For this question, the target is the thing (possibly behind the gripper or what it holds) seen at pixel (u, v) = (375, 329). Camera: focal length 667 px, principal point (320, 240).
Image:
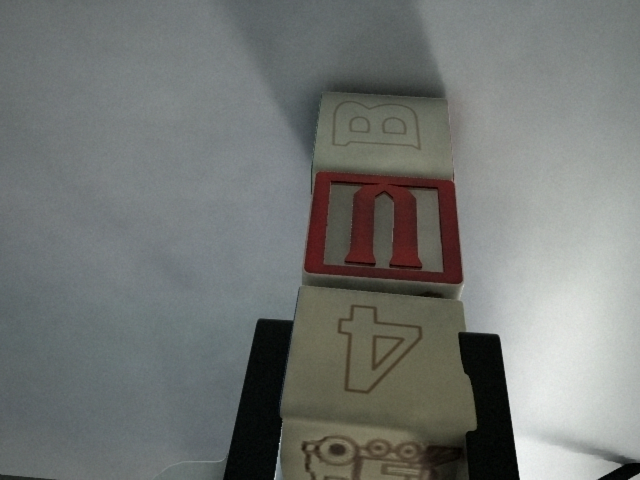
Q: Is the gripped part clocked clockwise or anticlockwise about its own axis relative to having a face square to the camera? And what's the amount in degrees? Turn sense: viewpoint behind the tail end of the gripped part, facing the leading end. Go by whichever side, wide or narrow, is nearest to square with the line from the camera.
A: Clockwise, 4°

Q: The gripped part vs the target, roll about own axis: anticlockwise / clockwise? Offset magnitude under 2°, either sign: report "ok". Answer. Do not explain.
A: ok

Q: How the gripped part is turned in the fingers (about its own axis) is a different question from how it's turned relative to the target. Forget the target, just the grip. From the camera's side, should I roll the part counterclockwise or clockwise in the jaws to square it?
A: counterclockwise

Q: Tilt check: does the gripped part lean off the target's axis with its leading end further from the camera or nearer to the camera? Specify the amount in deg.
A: Further, 8°

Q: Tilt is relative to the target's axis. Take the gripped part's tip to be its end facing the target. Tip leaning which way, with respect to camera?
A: Away from the camera.

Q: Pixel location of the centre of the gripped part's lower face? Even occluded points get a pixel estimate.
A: (373, 340)

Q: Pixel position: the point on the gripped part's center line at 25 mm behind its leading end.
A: (369, 452)

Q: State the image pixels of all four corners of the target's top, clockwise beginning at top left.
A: (301, 273), (465, 286), (439, 377), (300, 365)

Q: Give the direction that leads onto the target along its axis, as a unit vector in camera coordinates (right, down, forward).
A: [0.08, -0.72, 0.69]
